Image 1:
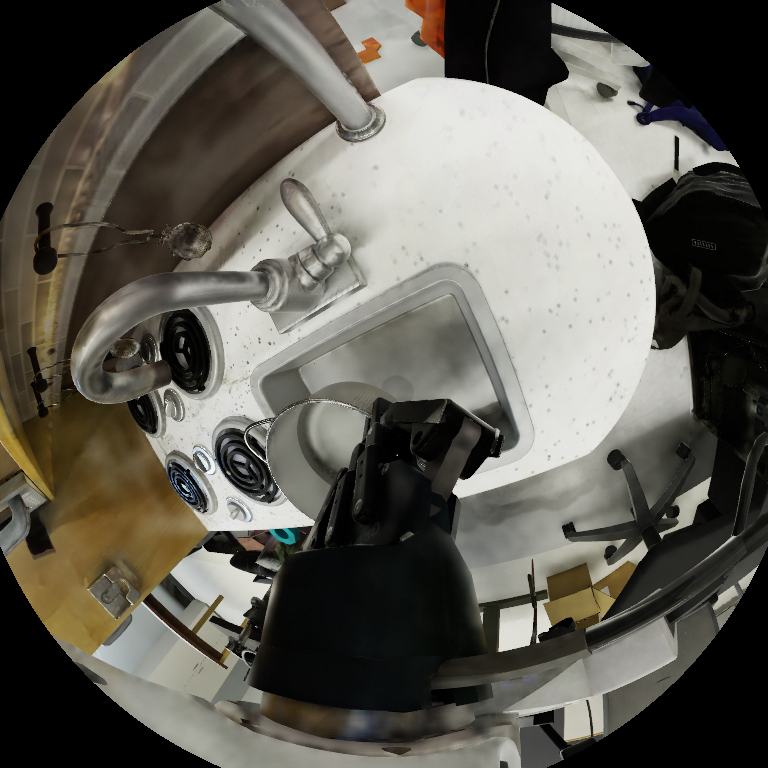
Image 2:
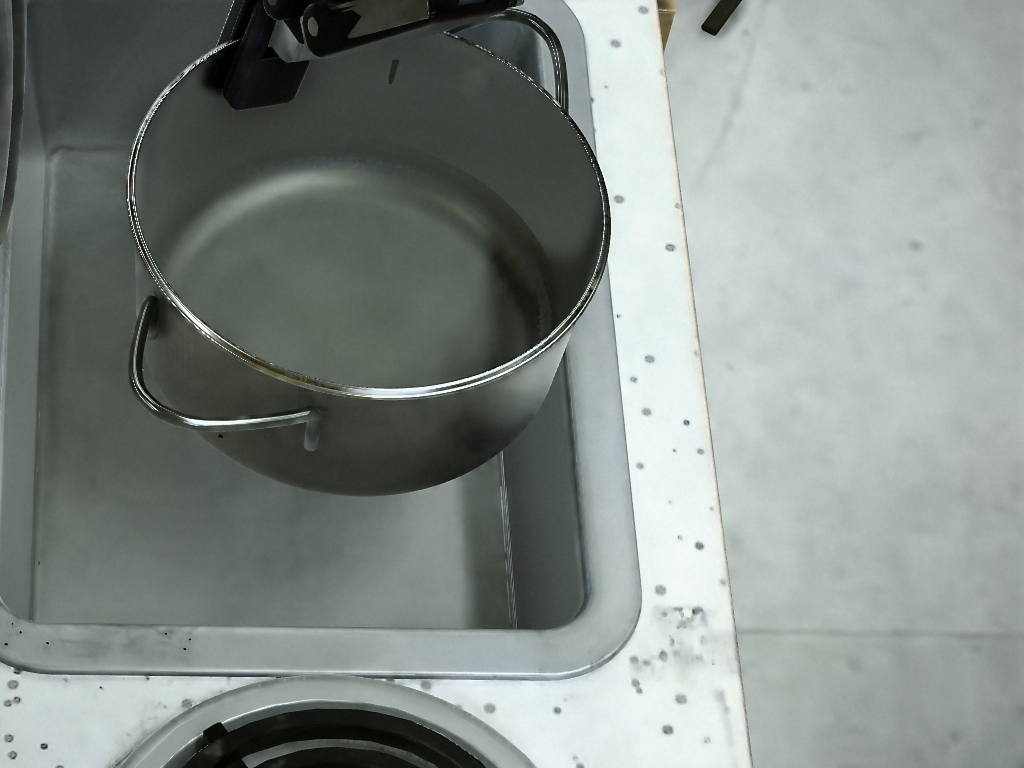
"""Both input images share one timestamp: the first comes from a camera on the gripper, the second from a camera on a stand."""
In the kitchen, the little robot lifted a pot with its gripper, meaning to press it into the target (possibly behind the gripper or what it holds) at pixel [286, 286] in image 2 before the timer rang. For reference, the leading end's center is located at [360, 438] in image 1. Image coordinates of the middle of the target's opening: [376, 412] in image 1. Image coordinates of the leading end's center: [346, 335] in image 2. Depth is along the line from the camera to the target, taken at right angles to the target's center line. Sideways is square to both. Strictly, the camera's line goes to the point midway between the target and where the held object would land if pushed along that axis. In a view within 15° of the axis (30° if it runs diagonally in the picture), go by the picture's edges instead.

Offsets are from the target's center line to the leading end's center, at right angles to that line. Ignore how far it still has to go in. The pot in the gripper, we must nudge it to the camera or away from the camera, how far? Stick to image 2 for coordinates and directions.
Away from the camera, 20.3 mm.
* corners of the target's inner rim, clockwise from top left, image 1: [254, 380], [454, 274], [523, 445], [326, 499]
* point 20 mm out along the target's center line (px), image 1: [369, 422]
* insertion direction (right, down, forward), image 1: [0.25, -0.32, 0.91]
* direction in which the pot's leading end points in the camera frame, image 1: [0.25, -0.33, 0.91]
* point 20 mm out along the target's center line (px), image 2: [292, 244]
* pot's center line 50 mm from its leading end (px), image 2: [366, 225]
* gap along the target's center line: 8.9 mm
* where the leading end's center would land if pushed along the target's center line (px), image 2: [343, 353]
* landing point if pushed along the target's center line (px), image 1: [363, 433]
